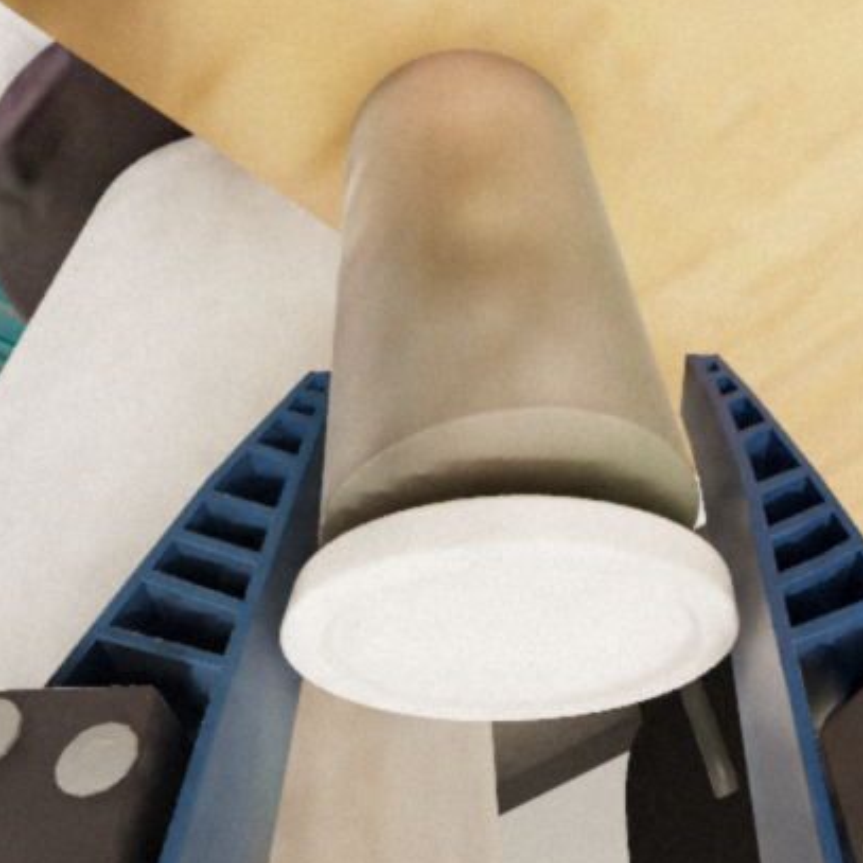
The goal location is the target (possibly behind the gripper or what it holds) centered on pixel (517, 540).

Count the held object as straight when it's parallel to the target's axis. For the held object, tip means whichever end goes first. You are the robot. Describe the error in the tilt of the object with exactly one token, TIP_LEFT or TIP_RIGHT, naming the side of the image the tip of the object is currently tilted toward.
TIP_RIGHT

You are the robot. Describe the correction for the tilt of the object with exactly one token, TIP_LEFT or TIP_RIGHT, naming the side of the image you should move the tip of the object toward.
TIP_LEFT

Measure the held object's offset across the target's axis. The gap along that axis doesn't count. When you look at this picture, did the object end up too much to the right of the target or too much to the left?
left

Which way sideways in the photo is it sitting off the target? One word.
left

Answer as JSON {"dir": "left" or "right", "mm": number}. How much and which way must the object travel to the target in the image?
{"dir": "right", "mm": 1.0}

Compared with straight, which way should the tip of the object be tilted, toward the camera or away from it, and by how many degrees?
Away from the camera, 6°

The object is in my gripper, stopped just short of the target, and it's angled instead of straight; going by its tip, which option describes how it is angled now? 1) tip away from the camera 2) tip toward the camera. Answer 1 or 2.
2

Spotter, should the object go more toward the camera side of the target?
Yes

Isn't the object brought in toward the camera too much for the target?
No

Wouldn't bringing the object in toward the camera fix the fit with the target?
Yes
